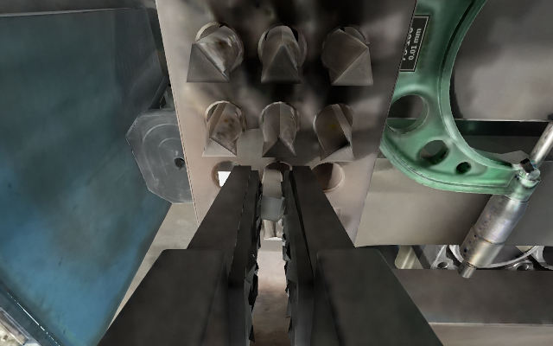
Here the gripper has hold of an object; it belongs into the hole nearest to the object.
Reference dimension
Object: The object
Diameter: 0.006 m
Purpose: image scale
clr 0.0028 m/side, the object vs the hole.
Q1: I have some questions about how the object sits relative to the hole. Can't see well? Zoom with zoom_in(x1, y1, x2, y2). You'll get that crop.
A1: zoom_in(200, 130, 340, 270)
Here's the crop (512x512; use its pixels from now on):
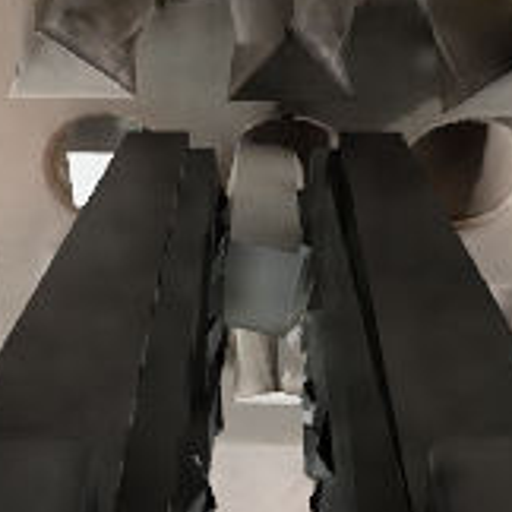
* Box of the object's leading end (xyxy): [225, 136, 303, 211]
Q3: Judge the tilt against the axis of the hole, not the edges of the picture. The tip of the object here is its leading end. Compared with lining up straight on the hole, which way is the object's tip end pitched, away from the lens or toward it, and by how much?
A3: Away from the lens, 17°
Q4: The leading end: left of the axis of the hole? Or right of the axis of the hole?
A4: Left
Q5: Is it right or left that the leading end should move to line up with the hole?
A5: Right
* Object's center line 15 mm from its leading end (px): (264, 230)
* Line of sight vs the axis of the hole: 34 degrees
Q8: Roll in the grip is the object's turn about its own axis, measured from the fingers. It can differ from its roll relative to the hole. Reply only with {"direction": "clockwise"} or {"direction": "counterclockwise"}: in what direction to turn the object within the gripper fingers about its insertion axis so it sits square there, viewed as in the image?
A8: {"direction": "counterclockwise"}
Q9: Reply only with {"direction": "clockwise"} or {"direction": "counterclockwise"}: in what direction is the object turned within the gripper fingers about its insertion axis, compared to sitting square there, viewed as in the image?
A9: {"direction": "clockwise"}
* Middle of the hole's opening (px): (286, 174)
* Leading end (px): (264, 174)
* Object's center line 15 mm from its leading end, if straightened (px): (260, 280)
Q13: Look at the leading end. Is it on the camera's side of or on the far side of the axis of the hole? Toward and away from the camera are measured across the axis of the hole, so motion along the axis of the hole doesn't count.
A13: Camera's side
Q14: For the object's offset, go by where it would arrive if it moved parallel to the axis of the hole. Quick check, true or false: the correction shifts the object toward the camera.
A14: False
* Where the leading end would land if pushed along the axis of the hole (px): (265, 153)
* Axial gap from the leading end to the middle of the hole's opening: 3.6 mm
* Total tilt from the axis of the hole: 17 degrees
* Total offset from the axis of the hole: 3.1 mm
